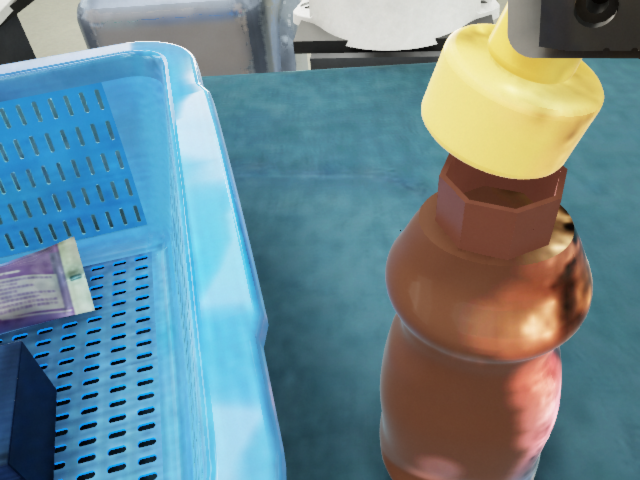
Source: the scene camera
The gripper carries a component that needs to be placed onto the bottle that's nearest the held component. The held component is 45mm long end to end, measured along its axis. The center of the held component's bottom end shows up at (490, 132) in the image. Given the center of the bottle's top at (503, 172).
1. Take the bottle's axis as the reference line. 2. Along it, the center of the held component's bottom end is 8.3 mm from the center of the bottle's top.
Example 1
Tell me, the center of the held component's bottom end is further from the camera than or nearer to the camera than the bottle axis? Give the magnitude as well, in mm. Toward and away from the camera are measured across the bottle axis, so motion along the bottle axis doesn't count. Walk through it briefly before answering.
Lower end at (490, 132), bottle at (503, 172)
Gap along the axis ≈ 8.3 mm
Pushed straight on, it lands at (486, 161)
Its miss has a component of 9.1 px further from the camera
Scale that way ≈ 2.44 px/mm
Offset = 9.1 / 2.44 = 3.7 mm
=> 3.7 mm further
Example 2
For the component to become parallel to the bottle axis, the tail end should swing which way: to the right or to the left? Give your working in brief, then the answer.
Lower end at (490, 132)
10 mm back along its center line: (509, 95)
If it were straight, that would be at (496, 93)
The difference has a component of 13.4 px to the right
At about 4.68 px/mm, that's 13.4 / 4.68 = 2.9 mm
Its tail end leans asin(2.9 / 10) = 17° that way, so its lower end points to the left
=> left
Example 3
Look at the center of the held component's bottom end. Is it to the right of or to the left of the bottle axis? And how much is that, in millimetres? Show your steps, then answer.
Lower end at (490, 132), bottle at (503, 172)
Gap along the axis ≈ 8.3 mm
Pushed straight on, it lands at (486, 161)
Its miss has a component of 18.7 px to the left
Scale that way ≈ 4.31 px/mm
Offset = 18.7 / 4.31 = 4.3 mm
=> 4.3 mm left
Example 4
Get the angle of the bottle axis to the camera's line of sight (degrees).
54
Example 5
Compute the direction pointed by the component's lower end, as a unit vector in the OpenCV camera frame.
[-0.20, 0.67, 0.72]
